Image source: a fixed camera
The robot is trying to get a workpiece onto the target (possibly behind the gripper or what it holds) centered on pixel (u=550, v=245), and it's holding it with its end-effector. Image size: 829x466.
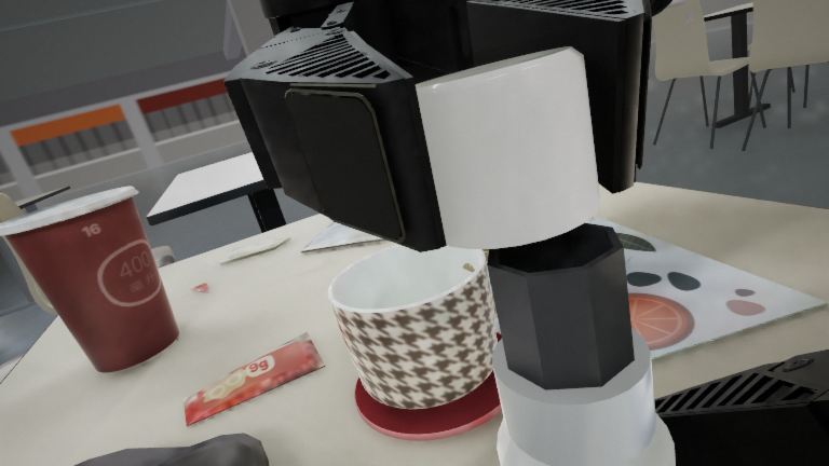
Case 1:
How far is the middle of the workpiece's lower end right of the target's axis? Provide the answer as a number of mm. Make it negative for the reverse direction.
-5.9

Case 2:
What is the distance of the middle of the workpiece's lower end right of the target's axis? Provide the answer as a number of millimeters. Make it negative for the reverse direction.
-5.9

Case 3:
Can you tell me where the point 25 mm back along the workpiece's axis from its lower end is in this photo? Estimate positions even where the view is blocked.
[485, 72]

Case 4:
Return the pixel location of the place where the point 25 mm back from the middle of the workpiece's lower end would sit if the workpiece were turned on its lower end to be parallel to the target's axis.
[486, 72]

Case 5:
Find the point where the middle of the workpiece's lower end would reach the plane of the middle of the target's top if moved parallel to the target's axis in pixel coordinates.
[518, 251]

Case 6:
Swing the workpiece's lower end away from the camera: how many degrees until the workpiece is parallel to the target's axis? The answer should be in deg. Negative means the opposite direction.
-1

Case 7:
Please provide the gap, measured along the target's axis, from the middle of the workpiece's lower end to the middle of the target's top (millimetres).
7.8 mm

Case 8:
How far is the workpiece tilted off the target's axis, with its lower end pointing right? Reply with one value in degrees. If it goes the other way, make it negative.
0

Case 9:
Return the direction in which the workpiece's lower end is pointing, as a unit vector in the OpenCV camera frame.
[0.24, 0.91, 0.33]

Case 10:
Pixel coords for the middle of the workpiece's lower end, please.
[511, 213]
